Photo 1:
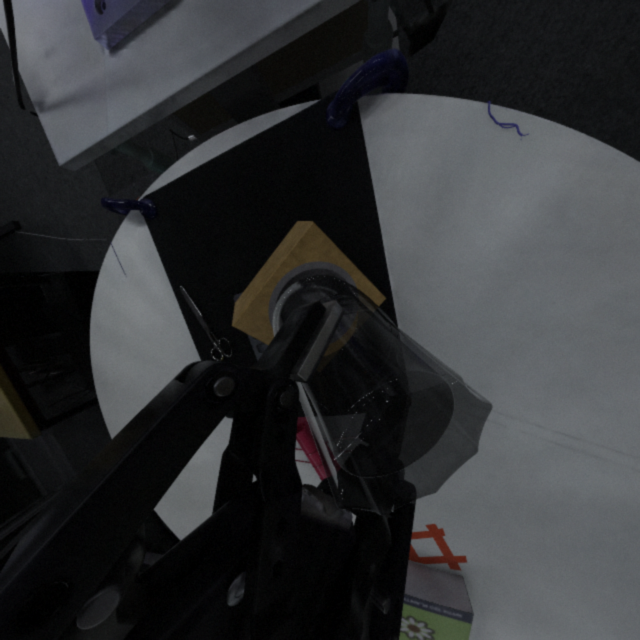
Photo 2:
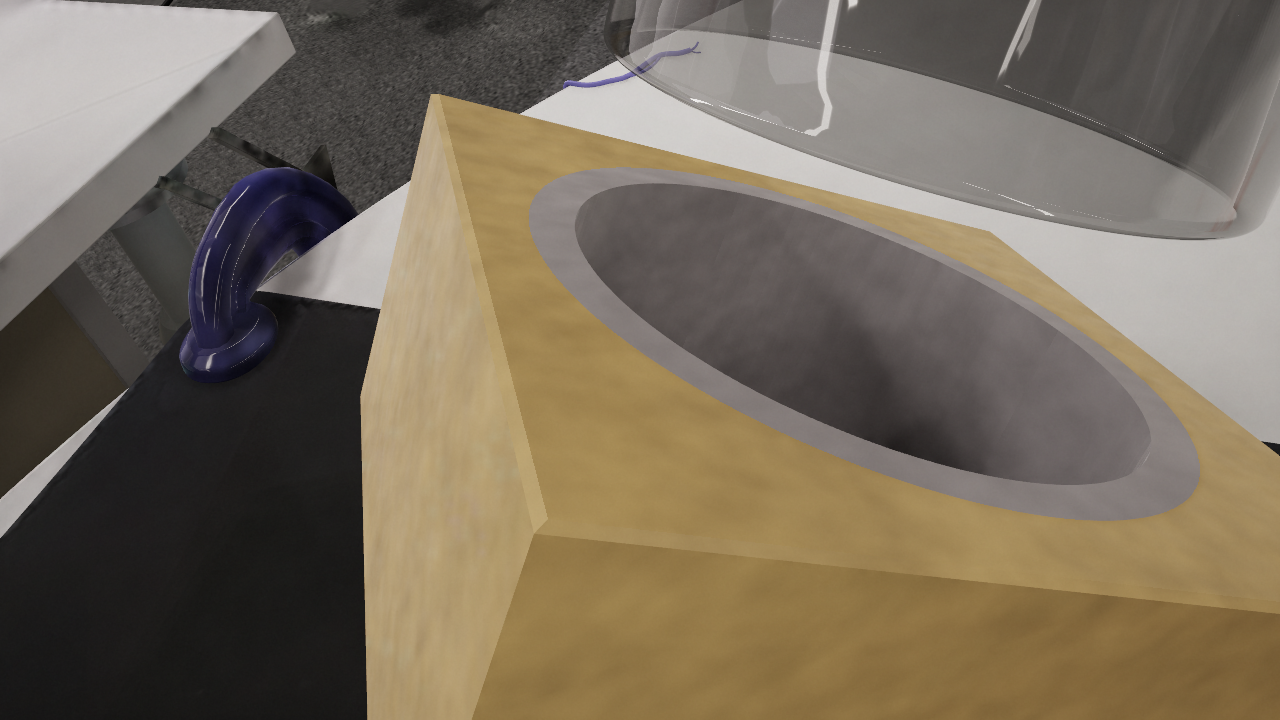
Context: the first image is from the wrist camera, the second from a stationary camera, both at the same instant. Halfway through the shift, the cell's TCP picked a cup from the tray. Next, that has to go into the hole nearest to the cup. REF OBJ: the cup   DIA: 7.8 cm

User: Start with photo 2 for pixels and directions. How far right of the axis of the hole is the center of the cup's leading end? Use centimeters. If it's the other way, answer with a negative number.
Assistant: -0.29
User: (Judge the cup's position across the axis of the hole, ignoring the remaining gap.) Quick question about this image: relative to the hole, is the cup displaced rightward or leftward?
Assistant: It's displaced leftward.
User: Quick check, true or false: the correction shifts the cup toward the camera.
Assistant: False
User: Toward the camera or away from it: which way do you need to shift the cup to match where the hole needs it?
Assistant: Away
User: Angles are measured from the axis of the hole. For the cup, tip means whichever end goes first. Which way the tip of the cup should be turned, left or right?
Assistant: It should be turned to the left.
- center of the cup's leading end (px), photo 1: [319, 320]
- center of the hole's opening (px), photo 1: [316, 309]
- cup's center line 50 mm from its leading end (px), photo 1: [339, 349]
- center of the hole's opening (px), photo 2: [859, 306]
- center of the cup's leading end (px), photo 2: [917, 116]
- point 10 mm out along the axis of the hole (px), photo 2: [889, 239]
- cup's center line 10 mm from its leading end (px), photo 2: [946, 32]
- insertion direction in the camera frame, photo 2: [-0.31, 0.86, 0.42]
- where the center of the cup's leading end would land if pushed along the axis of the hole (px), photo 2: [833, 309]
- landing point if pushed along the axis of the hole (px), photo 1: [310, 309]
